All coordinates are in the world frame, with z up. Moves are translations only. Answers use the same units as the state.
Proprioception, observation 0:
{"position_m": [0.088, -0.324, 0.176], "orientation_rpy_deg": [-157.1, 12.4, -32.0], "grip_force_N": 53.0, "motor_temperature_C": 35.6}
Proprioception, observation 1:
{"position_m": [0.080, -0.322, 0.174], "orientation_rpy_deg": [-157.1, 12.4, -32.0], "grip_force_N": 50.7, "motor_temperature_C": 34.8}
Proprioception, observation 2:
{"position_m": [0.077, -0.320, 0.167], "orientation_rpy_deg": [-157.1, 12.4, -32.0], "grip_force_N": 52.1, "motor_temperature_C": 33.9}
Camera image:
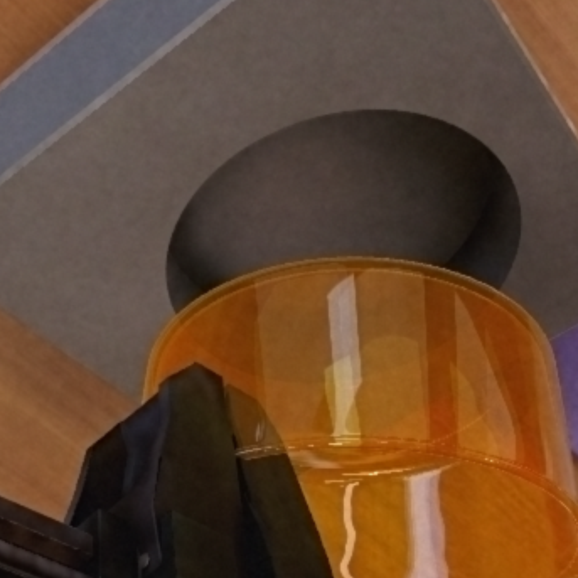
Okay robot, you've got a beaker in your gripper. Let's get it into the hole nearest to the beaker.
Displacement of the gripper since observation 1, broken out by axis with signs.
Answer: [-0.003, 0.002, -0.007]

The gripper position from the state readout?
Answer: [0.077, -0.320, 0.167]
